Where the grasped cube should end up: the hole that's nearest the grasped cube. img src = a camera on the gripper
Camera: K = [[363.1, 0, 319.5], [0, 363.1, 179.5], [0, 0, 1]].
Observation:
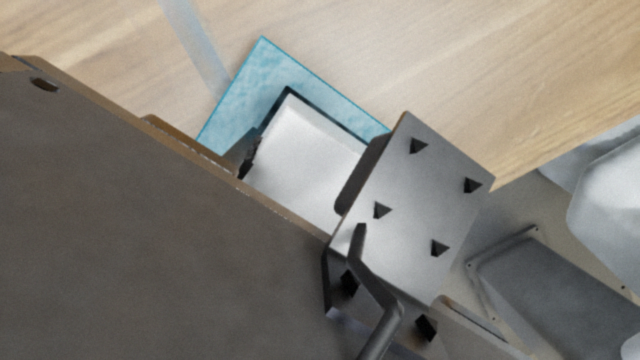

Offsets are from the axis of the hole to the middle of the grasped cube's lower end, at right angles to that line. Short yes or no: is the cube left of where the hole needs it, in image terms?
No

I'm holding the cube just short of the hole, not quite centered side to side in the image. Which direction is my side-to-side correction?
Leftward.

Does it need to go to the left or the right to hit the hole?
left

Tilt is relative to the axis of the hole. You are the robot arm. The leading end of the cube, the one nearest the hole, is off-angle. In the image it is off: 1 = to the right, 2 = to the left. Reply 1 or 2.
1
